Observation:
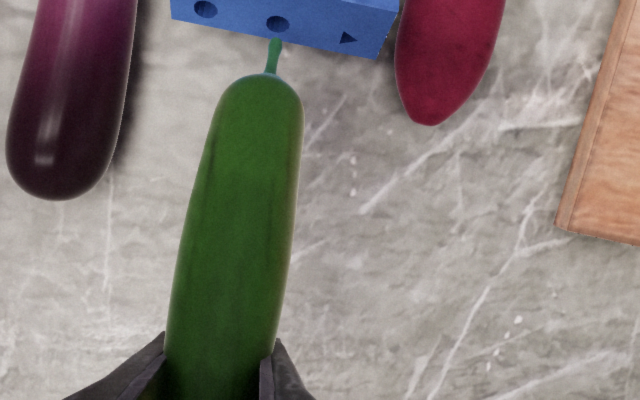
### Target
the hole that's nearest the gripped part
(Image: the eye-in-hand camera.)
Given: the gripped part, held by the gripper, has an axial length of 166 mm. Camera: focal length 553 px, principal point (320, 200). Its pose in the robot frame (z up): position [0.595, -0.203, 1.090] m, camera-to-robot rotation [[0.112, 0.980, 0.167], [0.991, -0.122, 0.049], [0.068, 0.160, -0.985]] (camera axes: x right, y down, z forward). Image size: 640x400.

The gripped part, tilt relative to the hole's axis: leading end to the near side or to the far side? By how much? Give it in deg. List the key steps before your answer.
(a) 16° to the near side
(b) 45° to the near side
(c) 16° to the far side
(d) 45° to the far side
If it were straight, the gripped part would be seen about 52° from end-on
It's seen about 36° from end-on
Its back end leans 52 - 36 = 16° to the near side, so its leading end points to the far side
Final answer: c
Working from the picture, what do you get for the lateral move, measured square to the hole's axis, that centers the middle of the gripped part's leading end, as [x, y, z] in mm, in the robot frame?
[2.3, -1.2, -4.2]
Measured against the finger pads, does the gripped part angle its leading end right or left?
right
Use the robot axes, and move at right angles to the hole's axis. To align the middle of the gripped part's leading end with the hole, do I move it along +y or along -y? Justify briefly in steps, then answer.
Move right ≈ -0.4 mm, along [0.28, 0.96, -0.03]
Move to the far side ≈ 4.9 mm, along [0.50, -0.17, -0.85]
y: -0.4 × 0.96 + 4.9 × -0.17 = -1.2 mm
Final answer: -y
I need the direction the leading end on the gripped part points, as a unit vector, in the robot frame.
[-0.66, 0.18, -0.73]
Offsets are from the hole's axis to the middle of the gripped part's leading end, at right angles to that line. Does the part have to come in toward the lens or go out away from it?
out
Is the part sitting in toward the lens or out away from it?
in
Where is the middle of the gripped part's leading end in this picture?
(276, 42)
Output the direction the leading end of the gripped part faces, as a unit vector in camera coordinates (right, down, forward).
[0.06, -0.78, 0.62]
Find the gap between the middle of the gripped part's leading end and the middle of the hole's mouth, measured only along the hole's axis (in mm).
11.9 mm
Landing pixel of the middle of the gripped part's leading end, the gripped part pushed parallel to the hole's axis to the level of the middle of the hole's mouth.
(280, 15)
